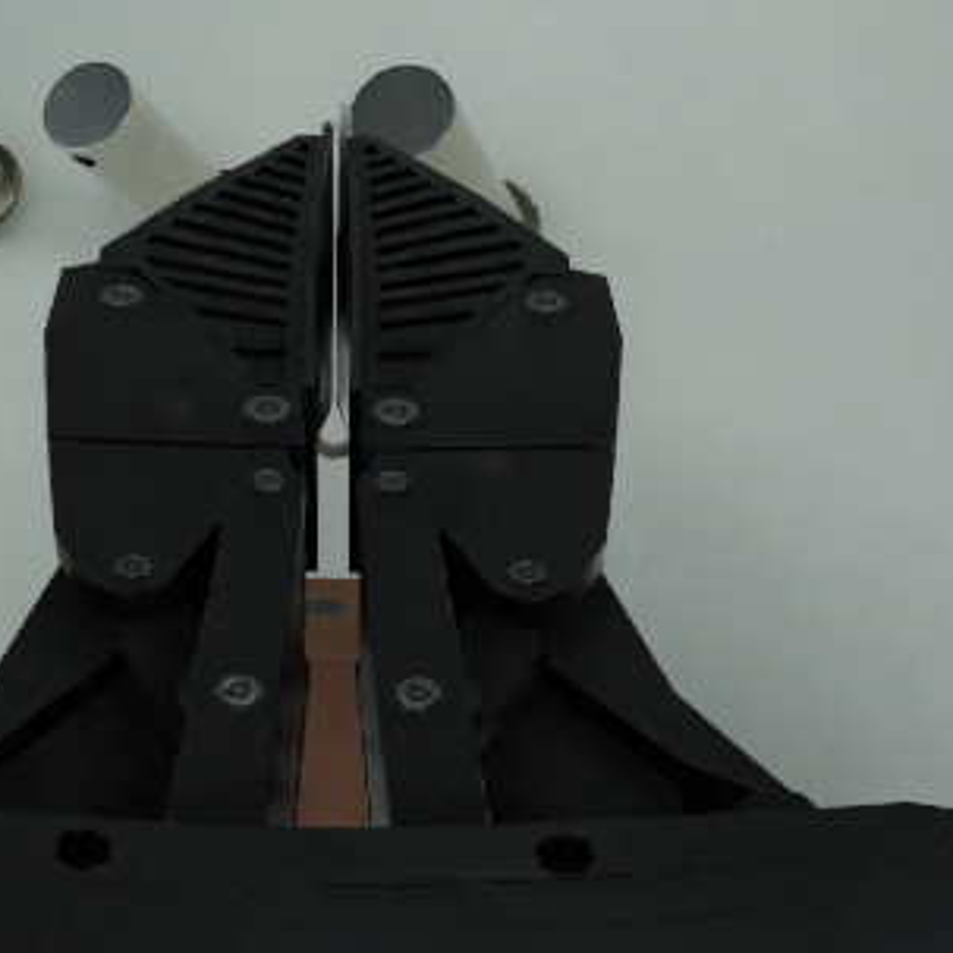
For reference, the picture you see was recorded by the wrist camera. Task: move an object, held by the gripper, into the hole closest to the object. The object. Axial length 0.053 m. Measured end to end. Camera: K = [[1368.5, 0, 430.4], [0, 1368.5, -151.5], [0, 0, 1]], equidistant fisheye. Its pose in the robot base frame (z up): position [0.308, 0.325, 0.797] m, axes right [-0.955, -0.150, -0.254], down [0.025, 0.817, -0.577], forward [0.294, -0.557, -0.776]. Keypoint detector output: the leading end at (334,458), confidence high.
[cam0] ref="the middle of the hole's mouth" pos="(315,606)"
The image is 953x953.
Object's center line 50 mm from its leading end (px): (336,126)
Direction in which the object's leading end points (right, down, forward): [-0.01, 0.98, -0.18]
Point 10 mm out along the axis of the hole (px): (315,547)
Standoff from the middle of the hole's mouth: 25 mm
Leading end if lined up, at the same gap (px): (315,457)
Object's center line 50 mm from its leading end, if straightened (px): (338,127)
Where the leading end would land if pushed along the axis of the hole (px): (334,607)
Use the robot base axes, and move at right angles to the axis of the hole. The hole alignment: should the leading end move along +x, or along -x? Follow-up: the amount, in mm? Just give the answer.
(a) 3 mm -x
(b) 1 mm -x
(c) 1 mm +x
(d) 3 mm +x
d
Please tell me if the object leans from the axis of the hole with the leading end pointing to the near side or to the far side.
Near side
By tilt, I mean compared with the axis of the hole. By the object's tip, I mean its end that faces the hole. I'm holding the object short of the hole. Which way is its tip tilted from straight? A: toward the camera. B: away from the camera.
A
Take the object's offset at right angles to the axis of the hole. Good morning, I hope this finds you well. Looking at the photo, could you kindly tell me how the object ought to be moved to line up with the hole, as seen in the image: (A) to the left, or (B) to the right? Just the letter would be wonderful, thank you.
A
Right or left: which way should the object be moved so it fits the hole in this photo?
left
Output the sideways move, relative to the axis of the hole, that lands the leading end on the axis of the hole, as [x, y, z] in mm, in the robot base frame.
[2.8, 0.3, 0.5]
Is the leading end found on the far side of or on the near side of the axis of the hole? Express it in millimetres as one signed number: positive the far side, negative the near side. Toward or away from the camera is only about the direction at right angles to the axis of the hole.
-1
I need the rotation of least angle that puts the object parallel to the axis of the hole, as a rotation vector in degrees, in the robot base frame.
[-2, -1, -1]
